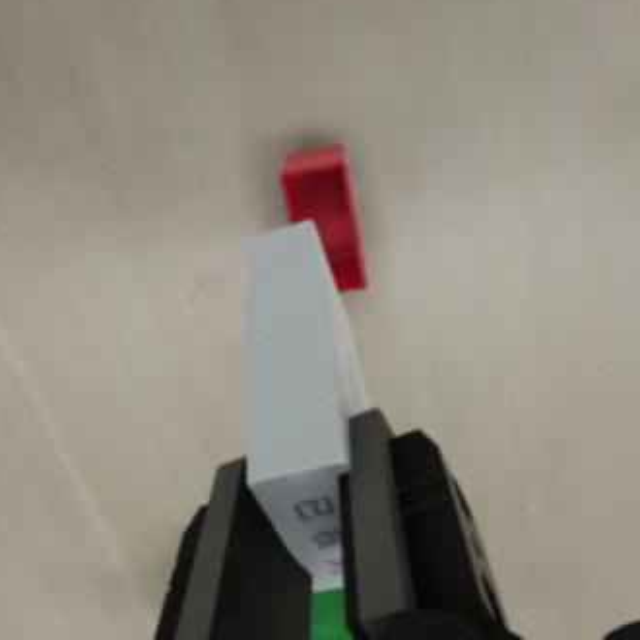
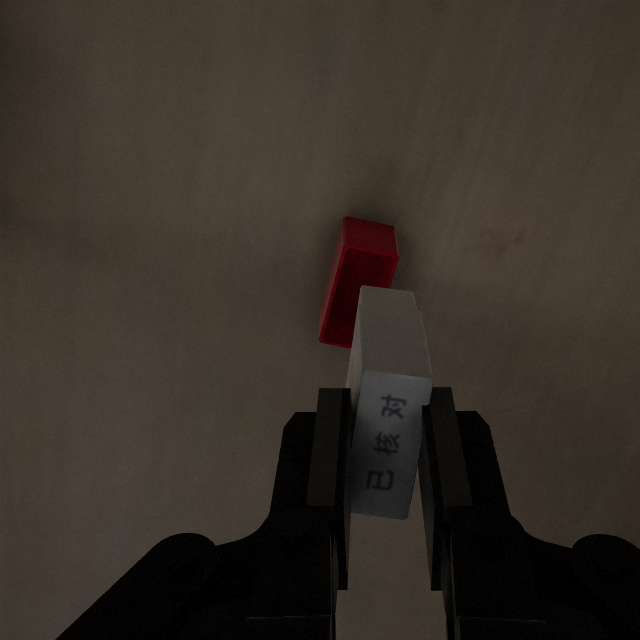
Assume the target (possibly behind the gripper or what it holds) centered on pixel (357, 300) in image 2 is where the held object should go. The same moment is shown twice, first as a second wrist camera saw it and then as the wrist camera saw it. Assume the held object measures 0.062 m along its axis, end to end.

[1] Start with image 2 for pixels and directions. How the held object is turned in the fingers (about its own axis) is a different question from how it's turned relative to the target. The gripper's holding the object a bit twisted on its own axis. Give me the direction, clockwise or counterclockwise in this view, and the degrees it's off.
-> Clockwise, 9°
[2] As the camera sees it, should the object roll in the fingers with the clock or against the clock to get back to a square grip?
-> against the clock
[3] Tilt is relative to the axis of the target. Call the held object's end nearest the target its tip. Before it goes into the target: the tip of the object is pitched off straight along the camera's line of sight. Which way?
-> Away from the lens
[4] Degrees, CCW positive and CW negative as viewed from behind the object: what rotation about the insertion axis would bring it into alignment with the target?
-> -6°
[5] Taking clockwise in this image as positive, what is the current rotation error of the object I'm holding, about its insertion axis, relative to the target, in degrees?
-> -6°
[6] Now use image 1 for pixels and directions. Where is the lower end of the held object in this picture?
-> (302, 287)
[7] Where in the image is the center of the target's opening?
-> (324, 233)
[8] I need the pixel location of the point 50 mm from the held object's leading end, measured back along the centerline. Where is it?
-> (321, 468)
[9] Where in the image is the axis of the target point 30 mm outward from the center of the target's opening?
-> (322, 280)
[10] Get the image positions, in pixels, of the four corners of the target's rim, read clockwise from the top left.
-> (282, 176), (342, 165), (363, 286), (309, 295)
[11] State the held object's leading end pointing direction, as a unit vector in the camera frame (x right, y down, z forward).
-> [-0.02, -0.61, 0.79]
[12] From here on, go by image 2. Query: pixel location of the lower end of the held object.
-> (378, 346)
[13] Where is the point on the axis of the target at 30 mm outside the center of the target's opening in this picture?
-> (359, 353)
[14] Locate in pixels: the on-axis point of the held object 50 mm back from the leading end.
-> (383, 422)
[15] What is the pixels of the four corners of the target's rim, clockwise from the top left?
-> (346, 246), (396, 257), (367, 350), (321, 341)
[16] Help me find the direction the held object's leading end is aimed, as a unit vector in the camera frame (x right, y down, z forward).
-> [0.05, -0.31, 0.95]
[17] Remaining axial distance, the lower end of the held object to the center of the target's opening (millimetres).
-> 28 mm
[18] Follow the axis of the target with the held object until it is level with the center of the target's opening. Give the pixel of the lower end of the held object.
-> (374, 297)
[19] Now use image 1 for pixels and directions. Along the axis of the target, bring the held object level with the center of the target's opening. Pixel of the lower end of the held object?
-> (308, 244)
